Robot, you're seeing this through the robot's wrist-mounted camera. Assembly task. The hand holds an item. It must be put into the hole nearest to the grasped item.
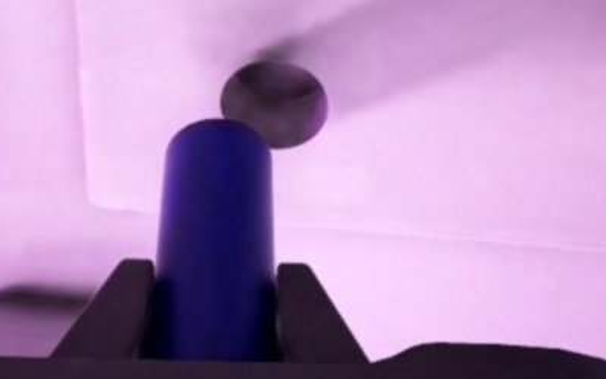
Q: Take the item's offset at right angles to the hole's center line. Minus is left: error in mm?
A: -7.1 mm

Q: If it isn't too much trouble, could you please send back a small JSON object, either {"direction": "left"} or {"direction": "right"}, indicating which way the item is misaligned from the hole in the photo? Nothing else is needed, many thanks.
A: {"direction": "left"}

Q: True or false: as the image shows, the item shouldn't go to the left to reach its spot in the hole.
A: True

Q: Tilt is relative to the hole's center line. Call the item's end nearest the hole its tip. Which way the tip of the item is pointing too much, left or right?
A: It points too much to the left.

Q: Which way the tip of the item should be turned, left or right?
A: It should be turned to the right.

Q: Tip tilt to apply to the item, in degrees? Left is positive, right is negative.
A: -5°

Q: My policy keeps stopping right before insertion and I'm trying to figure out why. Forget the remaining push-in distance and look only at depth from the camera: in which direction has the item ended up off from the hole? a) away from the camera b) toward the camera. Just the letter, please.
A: a

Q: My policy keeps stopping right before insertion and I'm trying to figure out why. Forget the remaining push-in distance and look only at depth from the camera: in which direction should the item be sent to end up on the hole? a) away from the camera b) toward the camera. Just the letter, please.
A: b

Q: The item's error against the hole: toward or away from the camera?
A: Away
